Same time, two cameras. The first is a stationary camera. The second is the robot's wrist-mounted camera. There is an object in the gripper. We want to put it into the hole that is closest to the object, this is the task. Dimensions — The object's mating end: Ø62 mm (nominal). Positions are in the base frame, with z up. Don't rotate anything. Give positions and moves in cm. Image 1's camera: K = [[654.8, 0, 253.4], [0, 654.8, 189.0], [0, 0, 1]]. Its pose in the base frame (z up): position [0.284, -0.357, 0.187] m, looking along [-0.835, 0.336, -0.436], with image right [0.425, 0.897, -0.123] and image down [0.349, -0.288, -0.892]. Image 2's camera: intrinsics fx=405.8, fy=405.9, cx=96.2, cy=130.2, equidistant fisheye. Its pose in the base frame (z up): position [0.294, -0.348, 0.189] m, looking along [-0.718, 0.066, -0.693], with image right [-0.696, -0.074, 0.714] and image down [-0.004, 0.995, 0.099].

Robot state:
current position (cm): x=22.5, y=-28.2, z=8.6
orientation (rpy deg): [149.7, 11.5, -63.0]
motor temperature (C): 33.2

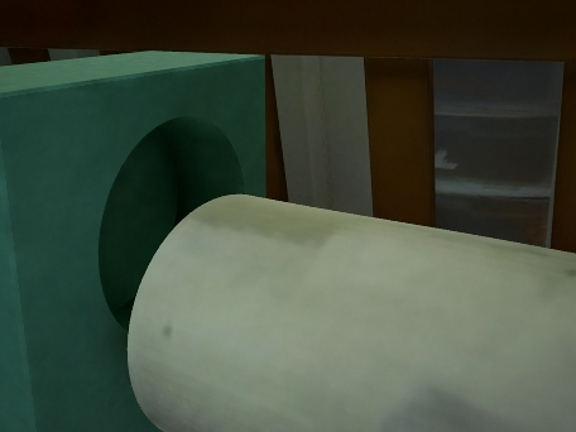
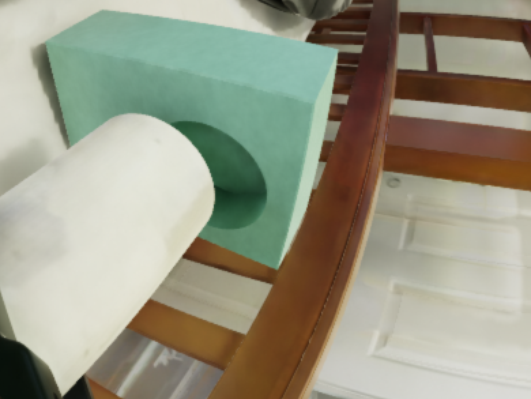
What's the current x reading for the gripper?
22.5

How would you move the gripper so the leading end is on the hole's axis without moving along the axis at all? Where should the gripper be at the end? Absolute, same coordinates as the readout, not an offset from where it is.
x=21.8, y=-27.0, z=9.9

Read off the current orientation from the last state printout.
[149.7, 11.5, -63.0]
